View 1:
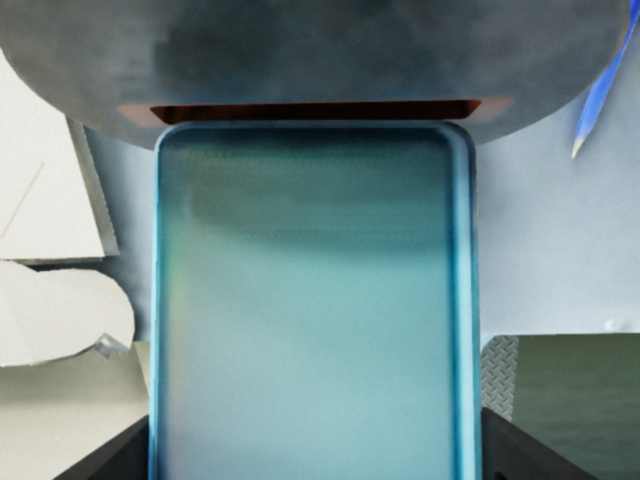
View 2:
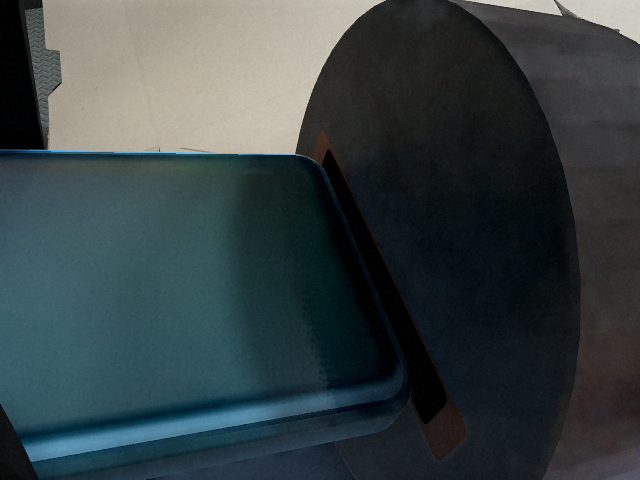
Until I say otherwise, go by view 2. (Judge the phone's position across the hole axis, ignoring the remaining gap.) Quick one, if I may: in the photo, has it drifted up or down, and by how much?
Down, 0.9 mm

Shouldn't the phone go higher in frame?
Yes

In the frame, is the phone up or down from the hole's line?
It's down from the line in the frame.

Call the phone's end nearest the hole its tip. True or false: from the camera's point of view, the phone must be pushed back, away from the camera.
False
